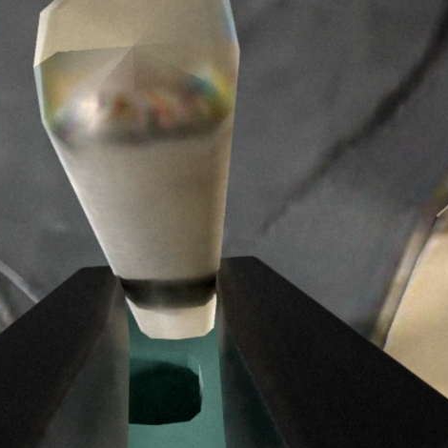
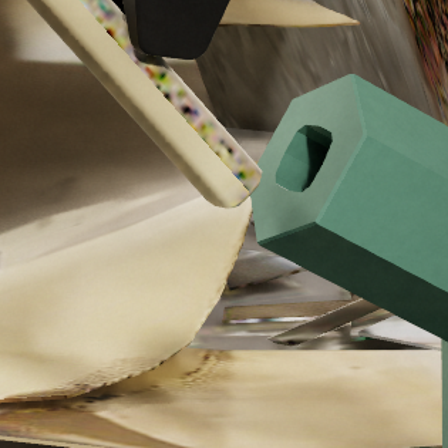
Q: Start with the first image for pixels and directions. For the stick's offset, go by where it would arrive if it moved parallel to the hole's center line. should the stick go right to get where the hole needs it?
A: no
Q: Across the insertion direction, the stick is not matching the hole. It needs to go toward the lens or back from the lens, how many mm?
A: Toward the lens, 9.0 mm.
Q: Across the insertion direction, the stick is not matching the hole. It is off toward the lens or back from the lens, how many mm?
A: Back from the lens, 9.0 mm.
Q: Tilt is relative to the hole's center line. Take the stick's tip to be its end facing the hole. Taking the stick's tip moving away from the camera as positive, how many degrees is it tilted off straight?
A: 19°
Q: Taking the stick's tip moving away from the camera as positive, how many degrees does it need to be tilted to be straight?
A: -19°
